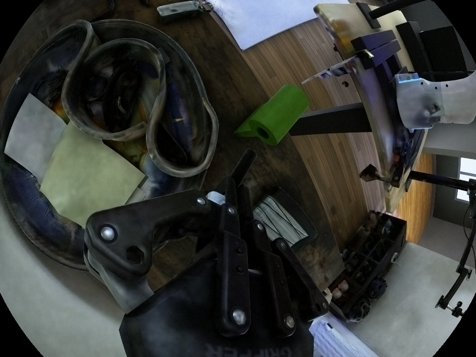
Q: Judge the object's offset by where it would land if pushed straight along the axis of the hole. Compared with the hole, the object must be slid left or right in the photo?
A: Left
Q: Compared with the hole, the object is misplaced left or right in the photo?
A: Right
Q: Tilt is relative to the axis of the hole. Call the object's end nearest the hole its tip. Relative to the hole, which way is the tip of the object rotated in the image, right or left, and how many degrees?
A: Left, 9 degrees
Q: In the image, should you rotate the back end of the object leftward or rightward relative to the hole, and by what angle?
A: Leftward, 9°
